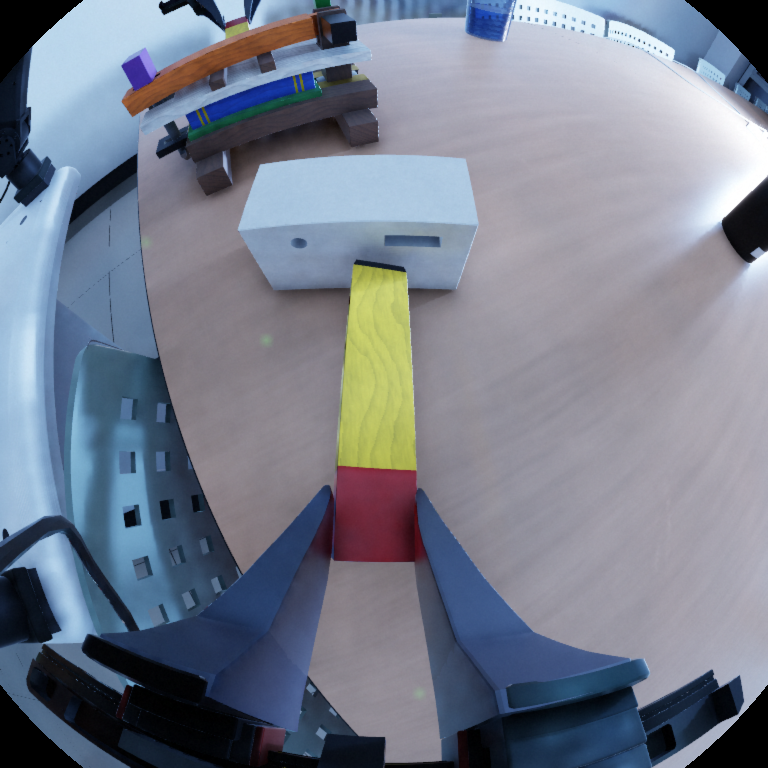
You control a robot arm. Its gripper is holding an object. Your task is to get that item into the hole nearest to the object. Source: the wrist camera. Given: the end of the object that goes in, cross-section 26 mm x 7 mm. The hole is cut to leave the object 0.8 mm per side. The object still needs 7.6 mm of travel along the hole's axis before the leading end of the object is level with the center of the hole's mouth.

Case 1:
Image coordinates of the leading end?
[380, 263]
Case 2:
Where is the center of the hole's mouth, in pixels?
[413, 241]
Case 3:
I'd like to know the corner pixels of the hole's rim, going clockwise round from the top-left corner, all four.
[384, 235], [442, 236], [440, 247], [384, 246]
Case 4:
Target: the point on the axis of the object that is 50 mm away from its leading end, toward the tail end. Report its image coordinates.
[377, 348]
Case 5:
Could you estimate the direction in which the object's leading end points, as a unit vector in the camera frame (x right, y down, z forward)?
[0.02, -0.89, 0.45]
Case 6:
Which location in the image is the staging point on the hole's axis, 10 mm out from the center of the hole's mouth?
[413, 257]
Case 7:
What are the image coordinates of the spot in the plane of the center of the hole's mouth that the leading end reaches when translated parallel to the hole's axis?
[380, 251]
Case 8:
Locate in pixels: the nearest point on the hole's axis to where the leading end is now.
[413, 253]
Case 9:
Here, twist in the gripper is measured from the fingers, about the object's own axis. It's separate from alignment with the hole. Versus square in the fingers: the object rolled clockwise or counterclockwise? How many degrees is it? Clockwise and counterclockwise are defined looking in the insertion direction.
Clockwise, 12.8°
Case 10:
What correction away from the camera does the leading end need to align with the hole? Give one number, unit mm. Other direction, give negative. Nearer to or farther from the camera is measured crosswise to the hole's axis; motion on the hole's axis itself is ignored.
-9
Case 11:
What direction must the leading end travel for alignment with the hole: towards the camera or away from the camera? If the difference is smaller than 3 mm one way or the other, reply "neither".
Towards
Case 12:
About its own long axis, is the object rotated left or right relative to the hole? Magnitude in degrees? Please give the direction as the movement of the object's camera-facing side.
Right, 12.5°
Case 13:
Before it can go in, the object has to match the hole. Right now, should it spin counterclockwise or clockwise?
counterclockwise
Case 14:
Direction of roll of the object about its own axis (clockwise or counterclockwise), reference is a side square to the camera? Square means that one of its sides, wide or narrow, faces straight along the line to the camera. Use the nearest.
Clockwise
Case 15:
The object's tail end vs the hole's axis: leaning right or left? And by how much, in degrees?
Right, 0.5°
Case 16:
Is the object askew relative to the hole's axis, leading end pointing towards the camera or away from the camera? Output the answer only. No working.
Away
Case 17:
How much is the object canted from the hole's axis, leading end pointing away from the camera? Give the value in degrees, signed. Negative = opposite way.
12.6
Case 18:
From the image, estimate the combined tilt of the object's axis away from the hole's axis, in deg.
12.6°
